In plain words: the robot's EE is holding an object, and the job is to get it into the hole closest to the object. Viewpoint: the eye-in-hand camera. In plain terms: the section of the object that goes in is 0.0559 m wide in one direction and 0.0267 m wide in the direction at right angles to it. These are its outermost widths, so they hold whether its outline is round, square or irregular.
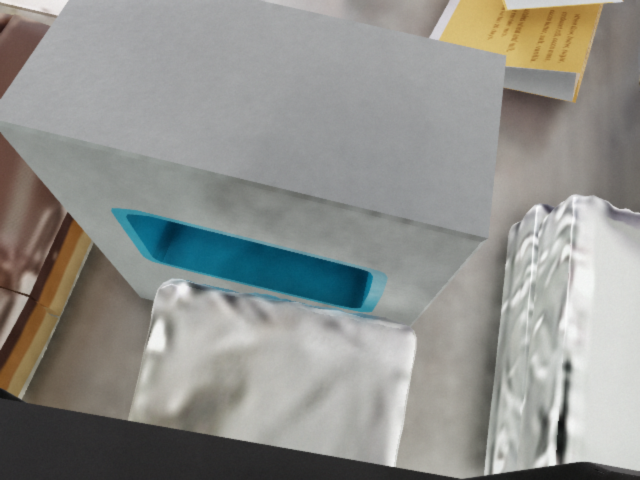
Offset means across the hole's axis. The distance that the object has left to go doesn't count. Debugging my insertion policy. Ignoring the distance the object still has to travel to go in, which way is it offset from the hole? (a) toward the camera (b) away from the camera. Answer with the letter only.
a
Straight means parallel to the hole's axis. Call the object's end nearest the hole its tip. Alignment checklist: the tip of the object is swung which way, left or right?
left
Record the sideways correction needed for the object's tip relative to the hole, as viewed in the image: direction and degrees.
Right, 5°
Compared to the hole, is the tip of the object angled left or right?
Left.
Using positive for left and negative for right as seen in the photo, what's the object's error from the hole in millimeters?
-11.3 mm
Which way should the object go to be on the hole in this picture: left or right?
left
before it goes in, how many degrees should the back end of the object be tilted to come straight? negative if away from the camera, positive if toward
+18°
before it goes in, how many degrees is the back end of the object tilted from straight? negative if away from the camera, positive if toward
-18°
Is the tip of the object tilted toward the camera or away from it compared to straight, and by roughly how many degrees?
Toward the camera, 18°
